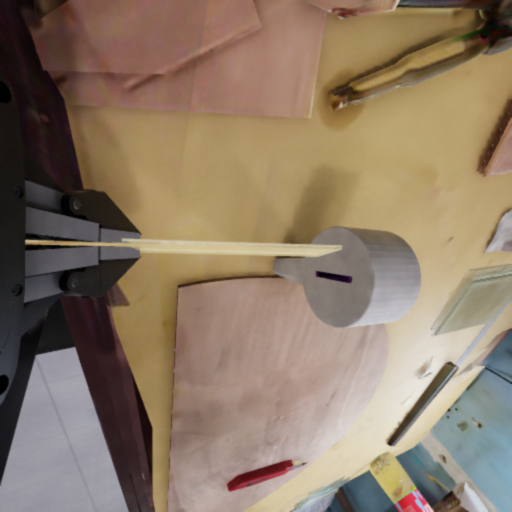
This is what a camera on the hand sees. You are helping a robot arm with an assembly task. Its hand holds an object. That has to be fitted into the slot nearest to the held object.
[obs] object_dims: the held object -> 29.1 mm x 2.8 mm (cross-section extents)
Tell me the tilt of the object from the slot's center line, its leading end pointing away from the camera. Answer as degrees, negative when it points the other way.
-11
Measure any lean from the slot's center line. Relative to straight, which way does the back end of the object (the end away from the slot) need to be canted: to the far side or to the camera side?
Camera side
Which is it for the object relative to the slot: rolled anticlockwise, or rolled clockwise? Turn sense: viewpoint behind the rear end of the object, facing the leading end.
Anticlockwise
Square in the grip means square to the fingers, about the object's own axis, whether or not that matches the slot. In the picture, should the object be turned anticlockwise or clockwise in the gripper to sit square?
clockwise
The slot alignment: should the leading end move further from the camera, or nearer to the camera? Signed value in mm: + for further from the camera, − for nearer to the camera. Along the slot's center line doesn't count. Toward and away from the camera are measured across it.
3
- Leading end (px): [330, 251]
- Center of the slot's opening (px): [332, 276]
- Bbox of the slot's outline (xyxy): [317, 271, 349, 282]
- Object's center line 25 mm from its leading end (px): [296, 250]
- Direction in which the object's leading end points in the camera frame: [0.96, 0.02, 0.28]
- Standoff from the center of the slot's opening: 4 mm
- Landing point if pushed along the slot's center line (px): [335, 251]
